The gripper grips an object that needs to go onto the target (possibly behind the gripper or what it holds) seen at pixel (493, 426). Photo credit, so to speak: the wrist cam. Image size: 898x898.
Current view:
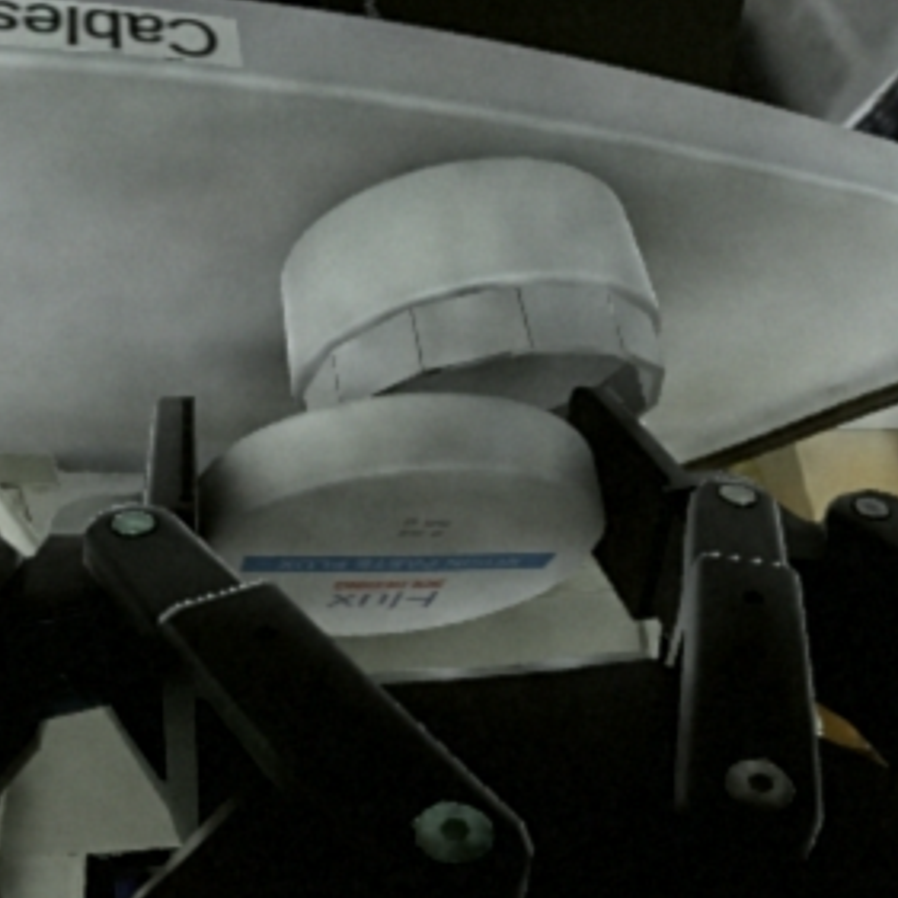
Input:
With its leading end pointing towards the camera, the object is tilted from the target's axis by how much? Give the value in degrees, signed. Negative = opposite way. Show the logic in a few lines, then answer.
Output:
If it were straight, the object would be seen about 74° from end-on
It's seen about 64° from end-on
Its back end leans 74 - 64 = 10° towards the camera, so its leading end points away from the camera
Answer: -10
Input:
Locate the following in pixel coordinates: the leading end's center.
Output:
[391, 495]
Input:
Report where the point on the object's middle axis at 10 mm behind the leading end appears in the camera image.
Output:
[398, 554]
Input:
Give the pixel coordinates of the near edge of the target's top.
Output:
[490, 354]
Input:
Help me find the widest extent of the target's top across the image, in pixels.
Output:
356
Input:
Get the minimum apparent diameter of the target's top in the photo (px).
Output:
120
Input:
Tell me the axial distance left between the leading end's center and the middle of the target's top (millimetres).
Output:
7.8
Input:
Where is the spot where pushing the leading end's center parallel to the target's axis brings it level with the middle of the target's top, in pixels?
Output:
[384, 449]
